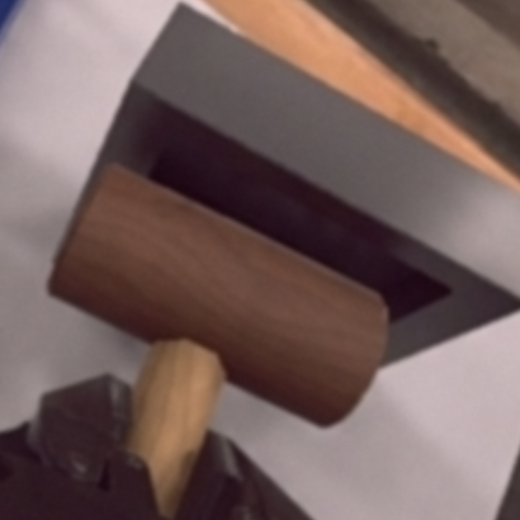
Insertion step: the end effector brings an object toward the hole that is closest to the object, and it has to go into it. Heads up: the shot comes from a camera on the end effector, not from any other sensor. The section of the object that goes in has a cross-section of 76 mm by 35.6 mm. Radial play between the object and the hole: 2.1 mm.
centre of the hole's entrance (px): (280, 244)
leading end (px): (239, 232)
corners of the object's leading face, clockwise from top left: (112, 156), (382, 290), (356, 301), (104, 177)
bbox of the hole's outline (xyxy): [130, 133, 457, 335]
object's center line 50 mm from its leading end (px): (163, 419)
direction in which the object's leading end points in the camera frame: [0.39, -0.81, 0.44]
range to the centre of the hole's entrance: 18.4 cm
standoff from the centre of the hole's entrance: 4.7 mm
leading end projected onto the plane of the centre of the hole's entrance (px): (244, 218)

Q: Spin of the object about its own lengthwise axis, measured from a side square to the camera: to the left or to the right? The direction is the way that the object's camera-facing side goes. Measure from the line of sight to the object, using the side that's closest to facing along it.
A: right

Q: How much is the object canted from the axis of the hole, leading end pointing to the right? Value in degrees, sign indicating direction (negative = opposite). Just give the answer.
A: 0

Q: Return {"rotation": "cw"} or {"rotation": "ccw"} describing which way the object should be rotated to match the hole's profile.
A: {"rotation": "cw"}

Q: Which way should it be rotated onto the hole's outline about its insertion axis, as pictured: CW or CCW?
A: CW

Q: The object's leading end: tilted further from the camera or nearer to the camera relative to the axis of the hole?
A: nearer

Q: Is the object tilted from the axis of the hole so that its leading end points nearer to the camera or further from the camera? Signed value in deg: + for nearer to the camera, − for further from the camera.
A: 9

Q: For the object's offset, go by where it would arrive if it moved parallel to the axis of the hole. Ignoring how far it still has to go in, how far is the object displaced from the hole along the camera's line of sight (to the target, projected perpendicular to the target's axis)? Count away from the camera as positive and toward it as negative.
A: -5.6 mm

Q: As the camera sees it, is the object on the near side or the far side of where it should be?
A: the near side
